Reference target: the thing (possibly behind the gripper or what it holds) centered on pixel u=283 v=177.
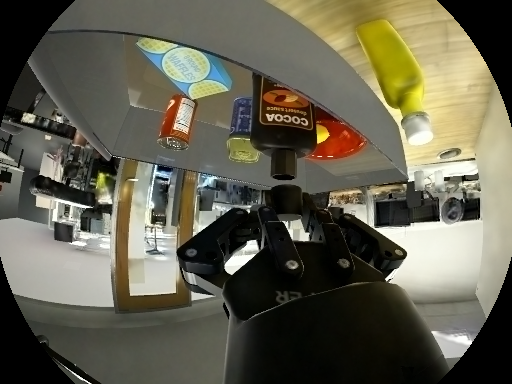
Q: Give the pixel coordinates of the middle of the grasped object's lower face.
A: (286, 190)
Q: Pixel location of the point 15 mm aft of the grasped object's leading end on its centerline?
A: (286, 205)
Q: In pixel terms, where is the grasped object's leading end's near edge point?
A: (286, 183)
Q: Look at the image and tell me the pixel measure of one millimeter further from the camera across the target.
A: 0.3
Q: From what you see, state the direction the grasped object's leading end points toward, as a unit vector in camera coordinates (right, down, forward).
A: [0.06, -0.93, 0.36]
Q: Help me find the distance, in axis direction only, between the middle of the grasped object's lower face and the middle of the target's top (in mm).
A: 12
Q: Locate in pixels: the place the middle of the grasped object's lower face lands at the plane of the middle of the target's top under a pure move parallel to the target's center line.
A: (286, 178)
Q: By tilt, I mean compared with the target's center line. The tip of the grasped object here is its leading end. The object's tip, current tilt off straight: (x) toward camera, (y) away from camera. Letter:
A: y
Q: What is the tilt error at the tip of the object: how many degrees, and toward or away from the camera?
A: 11° away from the camera
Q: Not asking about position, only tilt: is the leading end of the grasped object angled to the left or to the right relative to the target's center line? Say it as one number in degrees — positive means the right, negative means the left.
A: -2
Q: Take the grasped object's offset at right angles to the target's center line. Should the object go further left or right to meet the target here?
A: left
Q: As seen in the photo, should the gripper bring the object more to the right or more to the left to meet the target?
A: It should bring it more to the left.
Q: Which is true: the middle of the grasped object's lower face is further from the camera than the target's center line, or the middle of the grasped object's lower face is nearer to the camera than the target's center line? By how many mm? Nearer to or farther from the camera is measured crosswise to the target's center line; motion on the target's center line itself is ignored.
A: Can't tell exactly from this view: somewhere between 5 mm nearer and 10 mm further. I'd look again from closer, or from another side.
